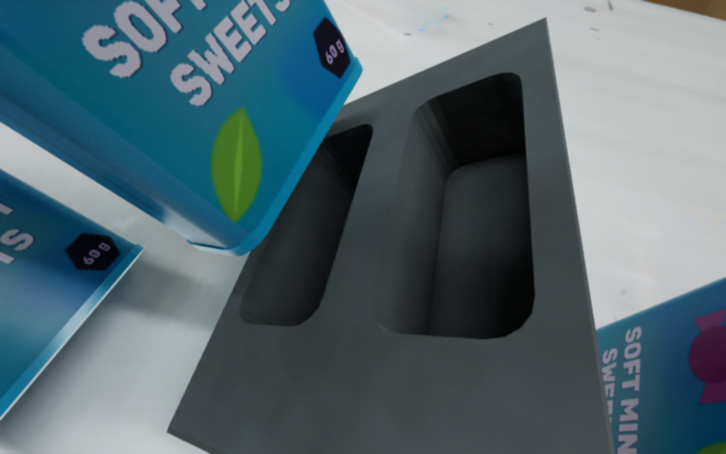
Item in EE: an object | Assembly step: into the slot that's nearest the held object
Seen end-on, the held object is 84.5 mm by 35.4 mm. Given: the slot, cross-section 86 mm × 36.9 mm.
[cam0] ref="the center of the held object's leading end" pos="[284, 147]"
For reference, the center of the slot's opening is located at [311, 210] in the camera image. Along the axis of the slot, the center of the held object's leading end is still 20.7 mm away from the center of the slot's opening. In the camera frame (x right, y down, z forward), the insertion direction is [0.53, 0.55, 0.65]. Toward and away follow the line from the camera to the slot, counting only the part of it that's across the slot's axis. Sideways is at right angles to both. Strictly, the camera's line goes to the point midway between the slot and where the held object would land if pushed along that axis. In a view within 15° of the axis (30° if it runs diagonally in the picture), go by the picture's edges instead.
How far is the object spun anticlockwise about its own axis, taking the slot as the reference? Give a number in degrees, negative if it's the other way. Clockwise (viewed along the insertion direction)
-10.0

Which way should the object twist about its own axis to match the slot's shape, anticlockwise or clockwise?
Anticlockwise

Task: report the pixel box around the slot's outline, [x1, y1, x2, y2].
[231, 118, 377, 328]

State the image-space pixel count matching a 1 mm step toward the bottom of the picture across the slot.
2.7

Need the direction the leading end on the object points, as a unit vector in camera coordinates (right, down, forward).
[0.47, 0.56, 0.68]

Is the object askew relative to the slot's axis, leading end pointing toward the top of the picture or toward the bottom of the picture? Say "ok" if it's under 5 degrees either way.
ok

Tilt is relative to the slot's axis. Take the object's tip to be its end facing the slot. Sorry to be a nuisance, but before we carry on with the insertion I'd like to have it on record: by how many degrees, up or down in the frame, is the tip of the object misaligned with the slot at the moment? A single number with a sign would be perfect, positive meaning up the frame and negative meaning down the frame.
-2.4°

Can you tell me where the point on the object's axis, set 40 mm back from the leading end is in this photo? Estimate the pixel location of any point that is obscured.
[186, 36]

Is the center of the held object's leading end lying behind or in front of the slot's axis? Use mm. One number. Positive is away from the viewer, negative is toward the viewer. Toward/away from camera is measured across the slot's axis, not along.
7.8

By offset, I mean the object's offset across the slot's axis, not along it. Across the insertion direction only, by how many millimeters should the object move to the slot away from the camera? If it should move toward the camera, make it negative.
-7.8 mm

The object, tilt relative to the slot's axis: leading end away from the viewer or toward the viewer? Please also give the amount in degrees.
Away, 2.7 degrees

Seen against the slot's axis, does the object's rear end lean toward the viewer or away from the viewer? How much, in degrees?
Toward, 2.7 degrees

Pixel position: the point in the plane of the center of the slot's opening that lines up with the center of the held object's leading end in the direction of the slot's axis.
[321, 185]

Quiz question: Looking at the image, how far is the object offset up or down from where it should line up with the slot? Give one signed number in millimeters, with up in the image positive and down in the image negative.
+9.0 mm

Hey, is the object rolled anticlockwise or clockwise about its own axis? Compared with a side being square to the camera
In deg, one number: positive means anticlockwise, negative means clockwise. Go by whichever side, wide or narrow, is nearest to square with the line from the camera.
33.6

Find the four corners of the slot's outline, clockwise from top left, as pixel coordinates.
[311, 143], [377, 118], [313, 328], [231, 322]
